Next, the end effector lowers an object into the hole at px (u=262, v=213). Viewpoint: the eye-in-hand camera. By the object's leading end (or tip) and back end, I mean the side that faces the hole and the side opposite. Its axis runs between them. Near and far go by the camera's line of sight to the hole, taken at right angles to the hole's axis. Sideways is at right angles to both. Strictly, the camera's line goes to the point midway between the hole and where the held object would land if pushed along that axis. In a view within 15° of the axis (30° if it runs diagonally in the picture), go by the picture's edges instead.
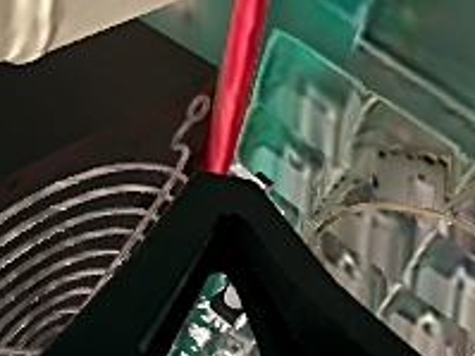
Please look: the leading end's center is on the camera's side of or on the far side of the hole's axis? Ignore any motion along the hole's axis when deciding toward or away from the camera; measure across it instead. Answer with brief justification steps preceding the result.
Leading end at (260, 191), hole at (262, 213)
Gap along the axis ≈ 3.8 mm
Pushed straight in, it lands at (270, 183)
Its miss has a component of 24.5 px towards the camera
Scale that way ≈ 2.65 px/mm
Offset = 24.5 / 2.65 = 9.2 mm
=> camera's side
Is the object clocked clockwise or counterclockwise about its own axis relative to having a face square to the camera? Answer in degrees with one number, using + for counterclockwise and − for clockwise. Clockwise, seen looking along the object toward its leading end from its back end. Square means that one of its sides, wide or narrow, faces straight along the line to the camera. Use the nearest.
23
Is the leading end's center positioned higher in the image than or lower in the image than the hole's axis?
higher
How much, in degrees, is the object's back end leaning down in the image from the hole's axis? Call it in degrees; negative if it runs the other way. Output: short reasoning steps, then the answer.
Leading end at (260, 191)
10 mm back along its center line: (233, 208)
If it were straight, that would be at (232, 212)
The difference has a component of 2.5 px up in the image
At about 4.5 px/mm, that's 2.5 / 4.5 = 0.6 mm
Its back end leans asin(0.6 / 10) = 3° that way, so its leading end points down in the image
=> -3
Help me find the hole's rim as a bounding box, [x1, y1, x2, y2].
[219, 160, 310, 263]
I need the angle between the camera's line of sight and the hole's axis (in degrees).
52°
